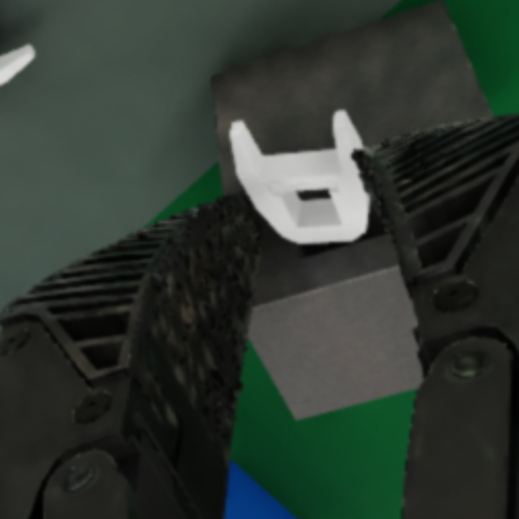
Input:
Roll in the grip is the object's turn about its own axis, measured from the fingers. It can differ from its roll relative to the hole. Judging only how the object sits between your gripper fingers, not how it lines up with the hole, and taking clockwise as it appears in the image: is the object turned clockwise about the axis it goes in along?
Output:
Yes
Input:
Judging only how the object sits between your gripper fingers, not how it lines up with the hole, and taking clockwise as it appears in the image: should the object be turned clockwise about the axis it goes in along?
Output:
No
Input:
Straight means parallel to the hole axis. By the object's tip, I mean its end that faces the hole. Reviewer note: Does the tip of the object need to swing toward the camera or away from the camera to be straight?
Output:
The tip needs to swing 4° toward the camera.
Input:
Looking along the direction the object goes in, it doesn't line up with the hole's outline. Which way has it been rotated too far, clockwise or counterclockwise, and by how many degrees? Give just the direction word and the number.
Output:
clockwise 17
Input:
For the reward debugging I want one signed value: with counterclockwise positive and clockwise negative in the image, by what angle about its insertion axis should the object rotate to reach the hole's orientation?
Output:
17°
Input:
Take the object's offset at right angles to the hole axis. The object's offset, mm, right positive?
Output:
-5.1 mm
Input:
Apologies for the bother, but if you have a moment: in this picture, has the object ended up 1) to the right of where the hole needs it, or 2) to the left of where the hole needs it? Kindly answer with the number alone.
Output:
2
